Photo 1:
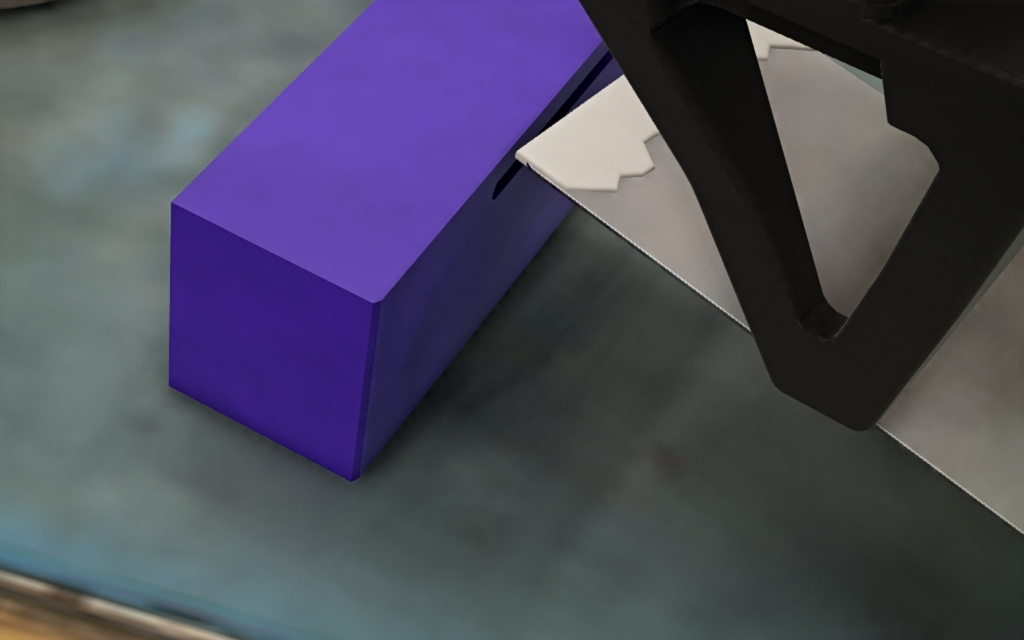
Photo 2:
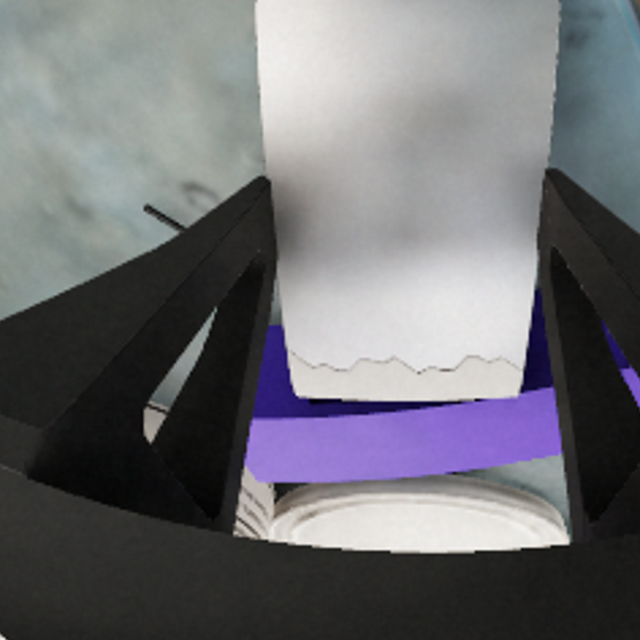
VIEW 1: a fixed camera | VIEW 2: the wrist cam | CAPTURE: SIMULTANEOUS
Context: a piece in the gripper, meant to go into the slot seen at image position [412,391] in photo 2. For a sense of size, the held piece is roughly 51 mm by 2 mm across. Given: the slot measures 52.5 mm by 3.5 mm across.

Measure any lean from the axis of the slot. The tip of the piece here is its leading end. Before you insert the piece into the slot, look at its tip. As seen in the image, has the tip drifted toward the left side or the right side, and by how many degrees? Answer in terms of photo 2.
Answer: The left side, 13 degrees

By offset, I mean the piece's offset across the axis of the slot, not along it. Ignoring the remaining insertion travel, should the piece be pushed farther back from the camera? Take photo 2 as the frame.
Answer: Yes.

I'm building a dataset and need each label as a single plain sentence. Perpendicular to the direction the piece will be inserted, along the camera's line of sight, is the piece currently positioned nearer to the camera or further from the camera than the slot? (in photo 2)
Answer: It is positioned nearer to the camera.

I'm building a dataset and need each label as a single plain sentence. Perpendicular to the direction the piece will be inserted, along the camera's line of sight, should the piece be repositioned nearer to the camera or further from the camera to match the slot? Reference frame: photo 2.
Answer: It should be repositioned further from the camera.
